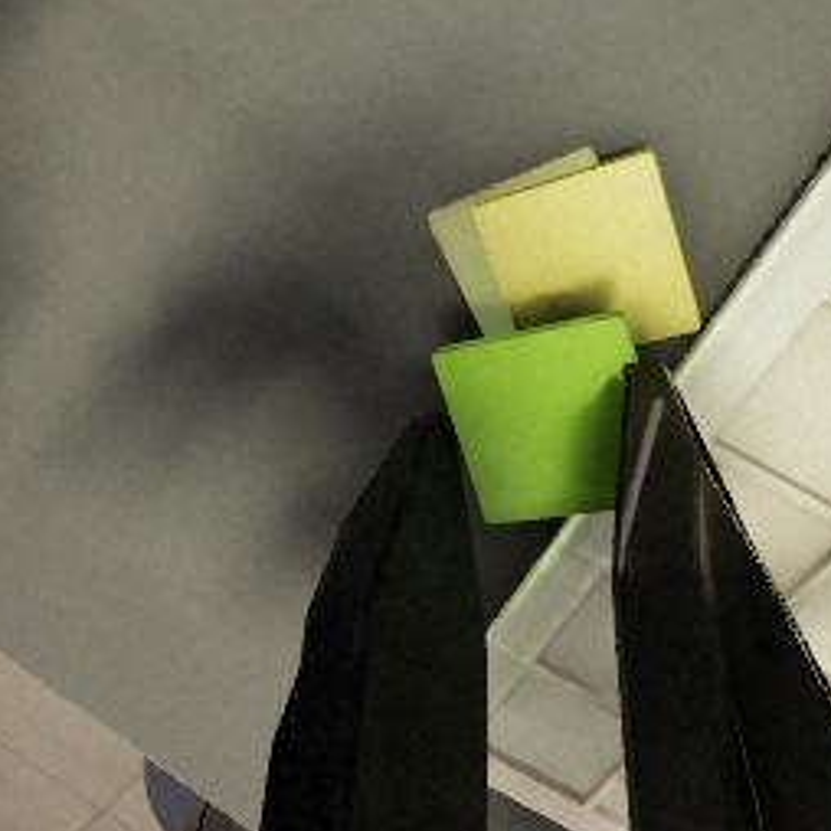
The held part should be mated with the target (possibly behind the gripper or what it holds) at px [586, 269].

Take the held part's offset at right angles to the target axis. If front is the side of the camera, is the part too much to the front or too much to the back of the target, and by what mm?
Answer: Too much to the back, 17 mm.

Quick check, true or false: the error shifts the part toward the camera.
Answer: False

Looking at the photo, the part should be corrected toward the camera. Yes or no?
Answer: Yes

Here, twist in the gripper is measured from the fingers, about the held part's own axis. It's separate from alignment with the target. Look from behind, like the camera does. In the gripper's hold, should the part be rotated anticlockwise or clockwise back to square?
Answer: It should be rotated anticlockwise by 2 degrees.

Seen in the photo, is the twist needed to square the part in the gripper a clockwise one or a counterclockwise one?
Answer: It's a counterclockwise twist.

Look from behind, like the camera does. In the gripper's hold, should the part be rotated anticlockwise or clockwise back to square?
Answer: It should be rotated anticlockwise by 2 degrees.

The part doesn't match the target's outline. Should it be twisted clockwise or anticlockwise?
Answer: anticlockwise

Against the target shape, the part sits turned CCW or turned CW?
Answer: CW

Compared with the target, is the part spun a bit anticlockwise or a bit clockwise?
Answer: clockwise

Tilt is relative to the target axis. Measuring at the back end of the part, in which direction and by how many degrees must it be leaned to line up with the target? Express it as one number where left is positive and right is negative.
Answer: -5°

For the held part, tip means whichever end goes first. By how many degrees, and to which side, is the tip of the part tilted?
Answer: 5° to the right

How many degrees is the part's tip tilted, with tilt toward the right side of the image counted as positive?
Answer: 5°
